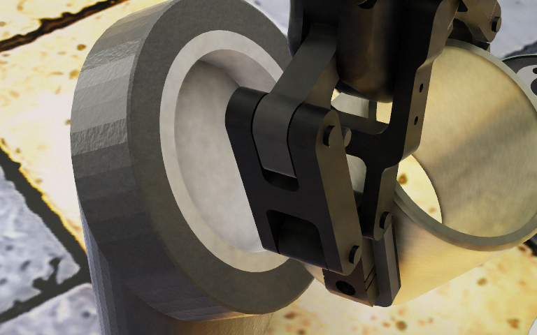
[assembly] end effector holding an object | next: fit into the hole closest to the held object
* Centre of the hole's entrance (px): (244, 149)
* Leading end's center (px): (365, 207)
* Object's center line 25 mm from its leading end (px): (403, 181)
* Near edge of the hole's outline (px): (177, 160)
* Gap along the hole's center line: 28.7 mm
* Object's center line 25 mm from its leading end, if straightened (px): (429, 195)
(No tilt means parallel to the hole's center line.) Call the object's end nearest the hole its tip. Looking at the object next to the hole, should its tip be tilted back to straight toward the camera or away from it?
Its tip should be tilted back toward the camera.
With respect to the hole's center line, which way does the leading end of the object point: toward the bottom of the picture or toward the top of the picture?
Down
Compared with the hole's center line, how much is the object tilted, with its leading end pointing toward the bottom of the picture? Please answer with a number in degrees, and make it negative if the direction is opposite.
15
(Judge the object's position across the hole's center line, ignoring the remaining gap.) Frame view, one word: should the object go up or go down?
up
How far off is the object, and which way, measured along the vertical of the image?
27.7 mm toward the bottom
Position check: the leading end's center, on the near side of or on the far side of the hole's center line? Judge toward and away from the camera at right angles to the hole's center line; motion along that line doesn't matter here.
Far side
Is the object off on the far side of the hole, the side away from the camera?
Yes
